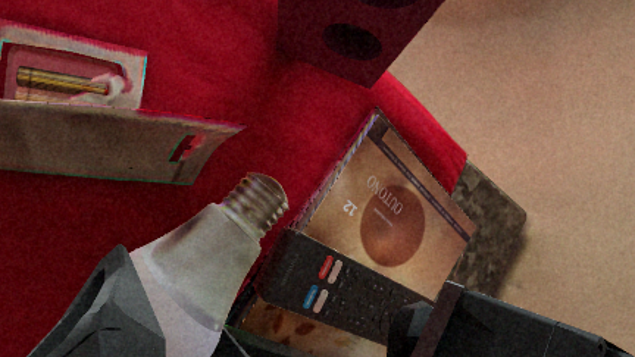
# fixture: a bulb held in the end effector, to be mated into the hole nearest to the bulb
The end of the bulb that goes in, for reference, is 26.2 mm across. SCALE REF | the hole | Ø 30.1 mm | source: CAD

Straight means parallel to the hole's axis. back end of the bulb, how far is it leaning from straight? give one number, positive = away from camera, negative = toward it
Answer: -5°
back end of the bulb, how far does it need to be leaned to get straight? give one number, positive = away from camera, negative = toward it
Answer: +5°
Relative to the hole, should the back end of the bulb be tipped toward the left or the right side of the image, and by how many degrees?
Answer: Toward the right side, 13 degrees
